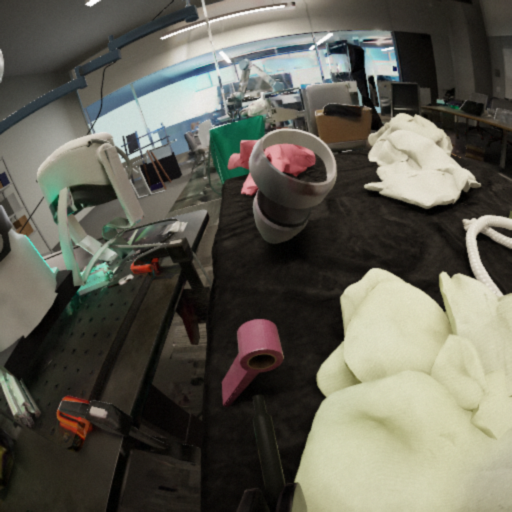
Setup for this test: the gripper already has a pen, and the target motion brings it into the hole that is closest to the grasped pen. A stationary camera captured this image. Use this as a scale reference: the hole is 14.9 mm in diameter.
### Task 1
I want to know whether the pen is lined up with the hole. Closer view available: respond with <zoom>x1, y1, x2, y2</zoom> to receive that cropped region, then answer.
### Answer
<zoom>170, 320, 320, 470</zoom>
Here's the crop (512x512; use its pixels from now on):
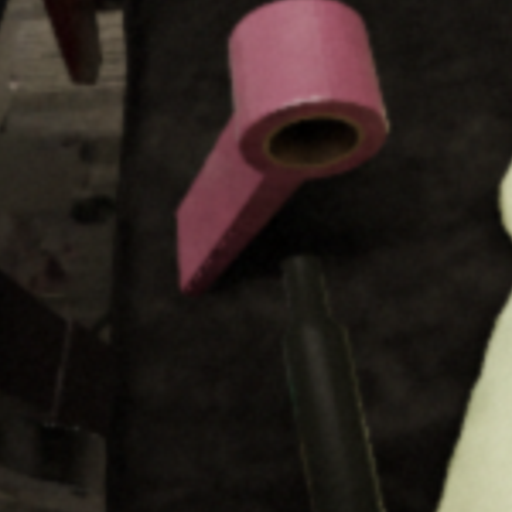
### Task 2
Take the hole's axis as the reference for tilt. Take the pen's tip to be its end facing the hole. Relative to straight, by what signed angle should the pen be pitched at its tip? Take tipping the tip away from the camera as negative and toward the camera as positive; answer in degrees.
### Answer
-12°
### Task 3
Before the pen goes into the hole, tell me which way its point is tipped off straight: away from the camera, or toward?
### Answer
Toward
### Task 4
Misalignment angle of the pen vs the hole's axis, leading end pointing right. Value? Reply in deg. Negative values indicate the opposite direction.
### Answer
-2
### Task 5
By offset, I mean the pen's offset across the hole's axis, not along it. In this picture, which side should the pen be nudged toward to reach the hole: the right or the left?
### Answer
It should be nudged toward the right.
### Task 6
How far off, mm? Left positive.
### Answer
5 mm
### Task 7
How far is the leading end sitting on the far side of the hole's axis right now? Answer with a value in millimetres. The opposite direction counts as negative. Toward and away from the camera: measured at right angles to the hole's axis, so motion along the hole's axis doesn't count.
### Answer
7
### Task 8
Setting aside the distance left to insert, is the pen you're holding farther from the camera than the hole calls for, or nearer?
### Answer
Farther
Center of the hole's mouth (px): [313, 142]
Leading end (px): [300, 259]
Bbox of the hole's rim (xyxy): [268, 117, 358, 165]
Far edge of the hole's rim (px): [316, 164]
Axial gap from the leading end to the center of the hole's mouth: 18 mm
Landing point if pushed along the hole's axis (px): [287, 168]
